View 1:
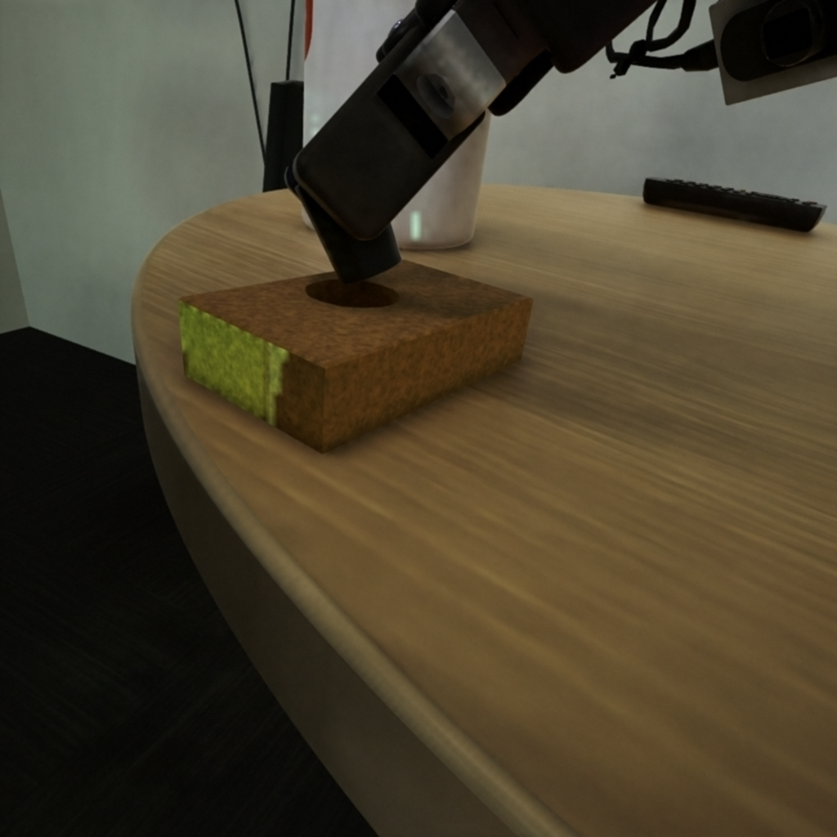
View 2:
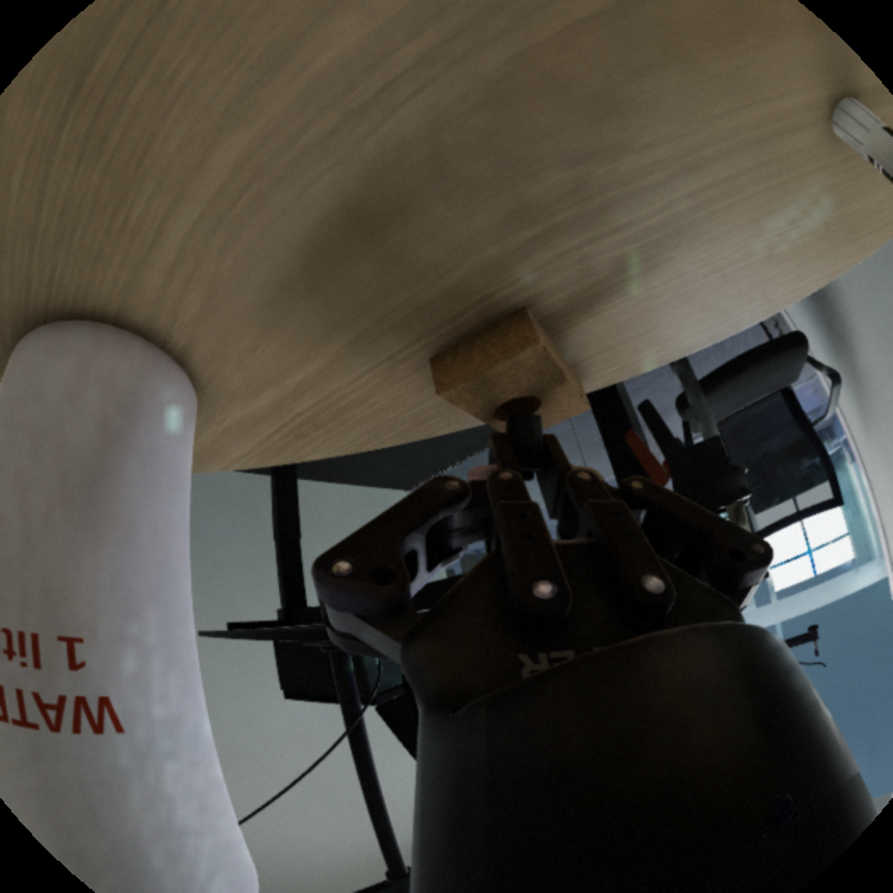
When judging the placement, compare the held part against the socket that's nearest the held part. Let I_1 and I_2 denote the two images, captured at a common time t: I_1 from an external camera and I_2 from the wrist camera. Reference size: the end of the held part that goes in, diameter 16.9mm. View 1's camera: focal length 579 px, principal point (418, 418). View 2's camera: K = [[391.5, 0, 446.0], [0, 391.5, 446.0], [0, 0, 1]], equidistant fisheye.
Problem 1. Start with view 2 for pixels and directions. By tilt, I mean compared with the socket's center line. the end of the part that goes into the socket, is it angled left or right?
right
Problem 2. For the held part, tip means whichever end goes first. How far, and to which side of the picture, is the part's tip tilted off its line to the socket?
18° to the right
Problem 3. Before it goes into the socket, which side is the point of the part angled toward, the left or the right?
It's angled toward the right.
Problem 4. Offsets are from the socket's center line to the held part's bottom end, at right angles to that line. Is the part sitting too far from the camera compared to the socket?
No
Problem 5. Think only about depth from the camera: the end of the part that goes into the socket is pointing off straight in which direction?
Toward the camera
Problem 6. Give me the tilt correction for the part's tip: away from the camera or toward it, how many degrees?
Away from the camera, 20°
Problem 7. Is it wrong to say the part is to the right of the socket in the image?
No
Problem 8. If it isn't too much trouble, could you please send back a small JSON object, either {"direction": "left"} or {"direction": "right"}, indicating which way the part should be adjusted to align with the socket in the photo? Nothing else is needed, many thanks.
{"direction": "left"}
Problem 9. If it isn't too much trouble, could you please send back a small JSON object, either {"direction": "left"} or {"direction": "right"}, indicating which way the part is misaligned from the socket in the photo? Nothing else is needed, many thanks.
{"direction": "right"}
